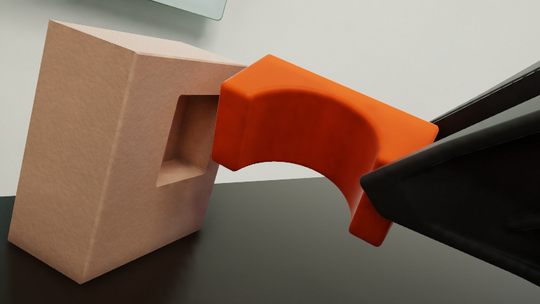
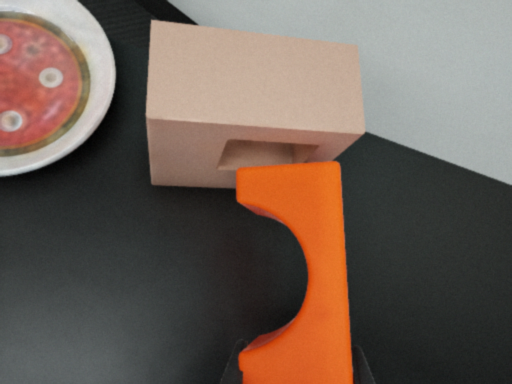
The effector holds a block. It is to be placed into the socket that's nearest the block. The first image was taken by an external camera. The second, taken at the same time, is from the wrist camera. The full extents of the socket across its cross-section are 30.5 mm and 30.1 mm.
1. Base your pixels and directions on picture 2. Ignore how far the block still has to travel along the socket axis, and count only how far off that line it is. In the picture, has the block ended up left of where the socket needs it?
No
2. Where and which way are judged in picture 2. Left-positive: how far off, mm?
-8.9 mm
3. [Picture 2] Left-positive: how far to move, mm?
8.9 mm
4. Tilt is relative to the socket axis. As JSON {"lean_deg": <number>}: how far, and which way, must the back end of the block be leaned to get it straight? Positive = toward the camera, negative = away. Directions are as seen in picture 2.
{"lean_deg": 5}
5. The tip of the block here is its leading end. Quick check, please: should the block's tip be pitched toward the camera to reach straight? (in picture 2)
No
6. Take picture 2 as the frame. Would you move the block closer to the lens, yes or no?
No
